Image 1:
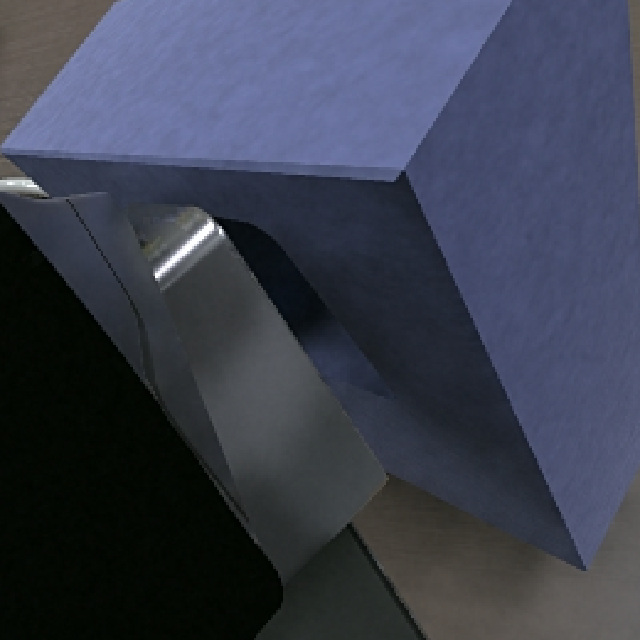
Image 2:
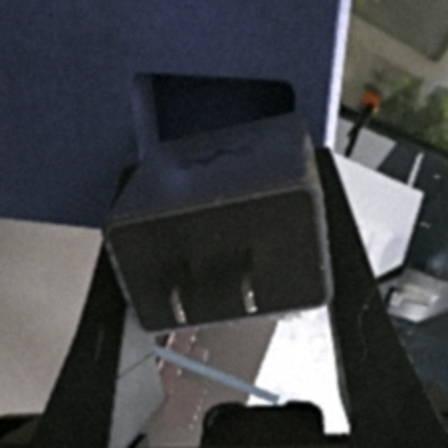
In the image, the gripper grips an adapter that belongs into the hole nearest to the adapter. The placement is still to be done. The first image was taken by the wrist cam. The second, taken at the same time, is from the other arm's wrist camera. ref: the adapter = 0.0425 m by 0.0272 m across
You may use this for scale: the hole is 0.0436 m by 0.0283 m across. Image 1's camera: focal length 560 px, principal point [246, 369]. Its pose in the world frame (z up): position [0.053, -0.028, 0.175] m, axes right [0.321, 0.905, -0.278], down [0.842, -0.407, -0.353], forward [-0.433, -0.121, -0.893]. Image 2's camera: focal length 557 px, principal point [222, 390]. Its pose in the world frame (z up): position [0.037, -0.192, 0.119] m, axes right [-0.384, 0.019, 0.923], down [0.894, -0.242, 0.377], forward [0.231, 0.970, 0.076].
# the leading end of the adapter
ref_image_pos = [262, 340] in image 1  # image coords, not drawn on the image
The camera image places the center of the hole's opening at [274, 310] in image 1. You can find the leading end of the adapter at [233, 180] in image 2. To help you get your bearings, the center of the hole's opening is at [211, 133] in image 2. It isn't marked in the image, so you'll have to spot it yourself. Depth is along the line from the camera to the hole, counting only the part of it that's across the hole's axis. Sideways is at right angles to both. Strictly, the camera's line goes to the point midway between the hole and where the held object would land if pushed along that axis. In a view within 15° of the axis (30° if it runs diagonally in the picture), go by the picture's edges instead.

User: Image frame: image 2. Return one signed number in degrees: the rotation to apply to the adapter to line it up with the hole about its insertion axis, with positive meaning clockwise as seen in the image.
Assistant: 13
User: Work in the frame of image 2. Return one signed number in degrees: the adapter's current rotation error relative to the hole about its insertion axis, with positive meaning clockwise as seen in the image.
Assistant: -13
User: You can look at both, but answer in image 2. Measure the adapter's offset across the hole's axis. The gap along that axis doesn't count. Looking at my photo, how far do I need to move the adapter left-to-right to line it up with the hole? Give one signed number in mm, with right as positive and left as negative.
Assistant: -10.8 mm
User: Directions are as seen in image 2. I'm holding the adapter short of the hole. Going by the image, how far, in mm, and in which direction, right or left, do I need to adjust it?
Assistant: 10.8 mm, left
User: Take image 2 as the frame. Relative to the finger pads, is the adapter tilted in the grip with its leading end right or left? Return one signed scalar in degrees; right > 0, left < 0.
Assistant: -1
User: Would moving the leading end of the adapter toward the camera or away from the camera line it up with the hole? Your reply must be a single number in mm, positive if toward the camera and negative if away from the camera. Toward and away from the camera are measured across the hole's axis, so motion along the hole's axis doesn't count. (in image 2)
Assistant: 4.3
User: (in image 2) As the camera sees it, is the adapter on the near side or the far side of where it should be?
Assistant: the far side
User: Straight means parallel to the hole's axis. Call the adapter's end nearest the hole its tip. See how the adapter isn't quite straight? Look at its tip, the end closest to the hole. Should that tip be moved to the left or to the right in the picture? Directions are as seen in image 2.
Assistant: Right
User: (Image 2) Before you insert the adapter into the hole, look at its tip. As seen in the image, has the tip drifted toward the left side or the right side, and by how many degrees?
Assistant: The left side, 5 degrees
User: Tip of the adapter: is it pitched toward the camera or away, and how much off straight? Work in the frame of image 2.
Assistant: Away, 13°
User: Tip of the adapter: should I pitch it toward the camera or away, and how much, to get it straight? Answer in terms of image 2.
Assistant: Toward, 13°
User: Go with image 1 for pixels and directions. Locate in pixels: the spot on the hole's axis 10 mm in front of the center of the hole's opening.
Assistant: [237, 365]
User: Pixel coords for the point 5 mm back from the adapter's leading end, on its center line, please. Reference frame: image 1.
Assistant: [233, 366]
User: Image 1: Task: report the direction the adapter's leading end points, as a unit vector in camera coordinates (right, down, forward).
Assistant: [0.72, -0.67, 0.17]
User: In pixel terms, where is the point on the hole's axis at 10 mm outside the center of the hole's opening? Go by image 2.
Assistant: [202, 149]
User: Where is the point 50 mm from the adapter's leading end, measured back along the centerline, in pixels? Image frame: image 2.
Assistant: [220, 263]
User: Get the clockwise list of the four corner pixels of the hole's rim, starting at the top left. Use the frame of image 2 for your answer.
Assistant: [127, 71], [296, 80], [289, 190], [142, 176]
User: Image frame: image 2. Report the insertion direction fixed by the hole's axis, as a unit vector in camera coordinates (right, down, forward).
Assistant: [0.24, -0.72, 0.65]
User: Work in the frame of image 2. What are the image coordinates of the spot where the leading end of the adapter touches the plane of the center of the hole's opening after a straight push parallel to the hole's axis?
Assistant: [239, 167]
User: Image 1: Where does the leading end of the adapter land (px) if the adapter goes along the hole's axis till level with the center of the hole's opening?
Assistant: [293, 293]
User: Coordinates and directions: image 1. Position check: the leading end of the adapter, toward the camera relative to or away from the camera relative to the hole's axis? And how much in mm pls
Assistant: toward, 11.6 mm
